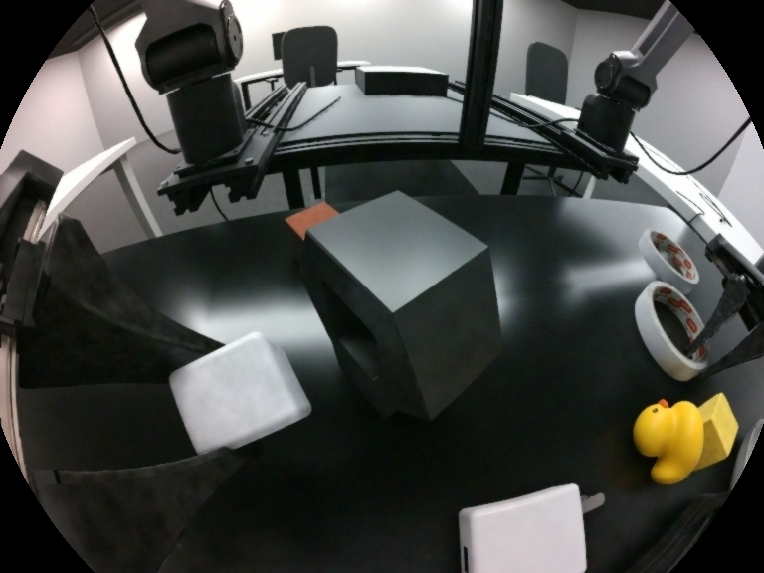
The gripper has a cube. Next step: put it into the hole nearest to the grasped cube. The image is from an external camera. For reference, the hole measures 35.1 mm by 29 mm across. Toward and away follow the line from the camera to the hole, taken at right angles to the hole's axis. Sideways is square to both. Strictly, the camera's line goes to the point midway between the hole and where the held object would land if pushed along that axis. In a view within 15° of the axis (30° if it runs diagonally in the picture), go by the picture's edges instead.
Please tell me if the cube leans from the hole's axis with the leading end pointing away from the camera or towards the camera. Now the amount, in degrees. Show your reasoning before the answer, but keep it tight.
If it were straight, the cube would be seen about 90° from end-on
It's seen about 98° from end-on
Its rear end leans 98 - 90 = 8° away from the camera, so its leading end points towards the camera
So: towards, 8 degrees
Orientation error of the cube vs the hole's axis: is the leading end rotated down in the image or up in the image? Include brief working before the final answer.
Leading end at [290, 376]
30 mm back along its center line: [214, 411]
If it were straight, that would be at [215, 421]
The difference has a component of 9.6 px up in the image
At about 3.1 px/mm, that's 9.6 / 3.1 = 3.1 mm
Its rear end leans asin(3.1 / 30) = 6° that way, so its leading end points down in the image
So: down
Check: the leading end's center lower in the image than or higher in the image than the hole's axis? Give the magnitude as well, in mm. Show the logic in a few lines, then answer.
Leading end at [290, 376], hole at [350, 336]
Gap along the axis ≈ 24.3 mm
Pushed straight in, it lands at [351, 337]
Its miss has a component of 1.3 px down in the image
Scale that way ≈ 2.95 px/mm
Offset = 1.3 / 2.95 = 0.4 mm
So: lower, 0.4 mm
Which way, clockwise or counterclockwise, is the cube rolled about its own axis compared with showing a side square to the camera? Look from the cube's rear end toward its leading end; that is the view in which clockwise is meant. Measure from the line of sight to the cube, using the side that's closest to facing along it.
counterclockwise
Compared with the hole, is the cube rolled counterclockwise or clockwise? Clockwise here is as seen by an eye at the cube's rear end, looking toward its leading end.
clockwise
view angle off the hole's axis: 76 degrees
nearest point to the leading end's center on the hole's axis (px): [289, 374]
